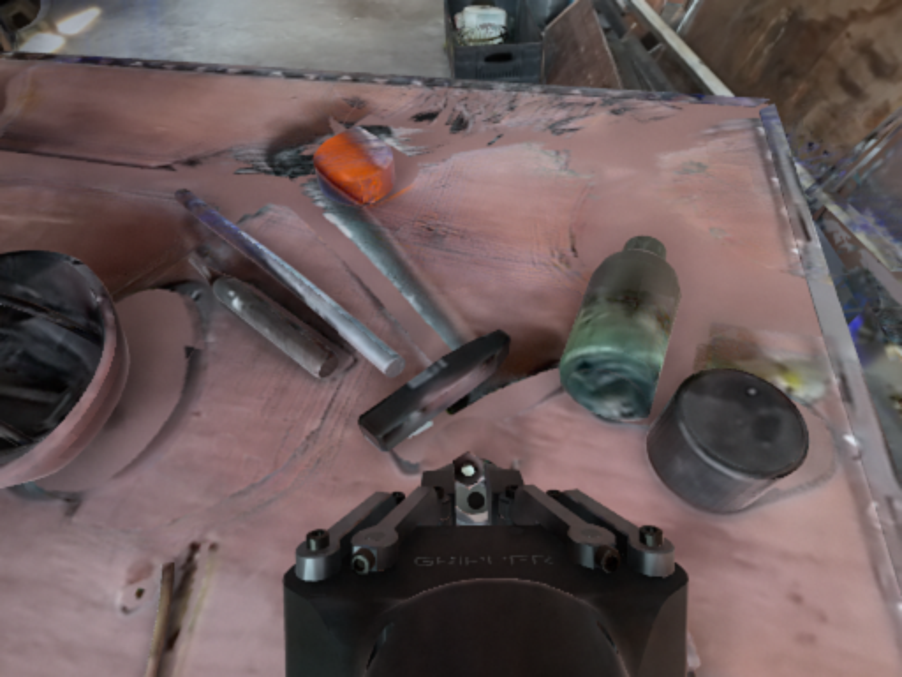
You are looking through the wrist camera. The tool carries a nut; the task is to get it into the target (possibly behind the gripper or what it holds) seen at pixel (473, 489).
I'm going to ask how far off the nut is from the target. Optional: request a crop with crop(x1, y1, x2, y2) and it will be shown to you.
crop(360, 400, 540, 580)
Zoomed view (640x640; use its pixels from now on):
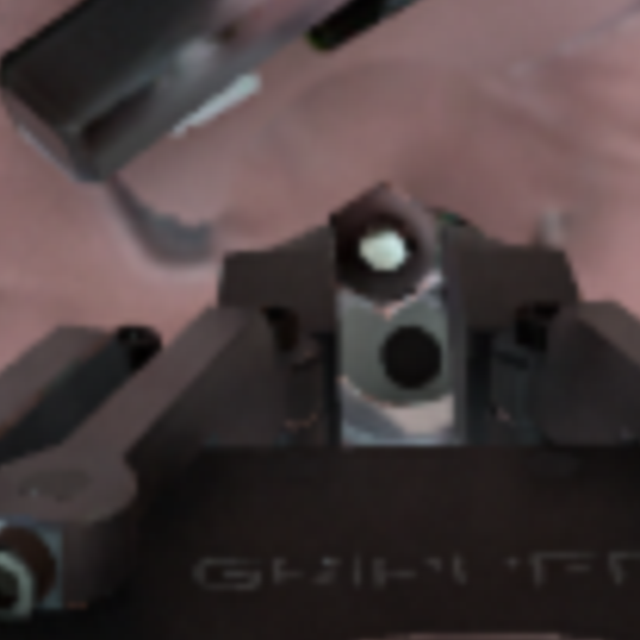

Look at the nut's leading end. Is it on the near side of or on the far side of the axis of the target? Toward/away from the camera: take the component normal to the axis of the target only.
near side

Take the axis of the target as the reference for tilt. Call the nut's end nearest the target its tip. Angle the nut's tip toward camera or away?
toward

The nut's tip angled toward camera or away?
away
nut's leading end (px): (383, 254)
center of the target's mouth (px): (403, 319)
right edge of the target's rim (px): (488, 328)
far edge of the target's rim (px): (410, 237)
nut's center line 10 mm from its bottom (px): (384, 244)
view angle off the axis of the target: 20 deg
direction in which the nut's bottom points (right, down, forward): [0.01, 0.37, 0.93]

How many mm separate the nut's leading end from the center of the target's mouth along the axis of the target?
Can't tell exactly from this far: about 28 to 56 mm. A closer look would help.
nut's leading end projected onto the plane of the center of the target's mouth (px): (376, 343)
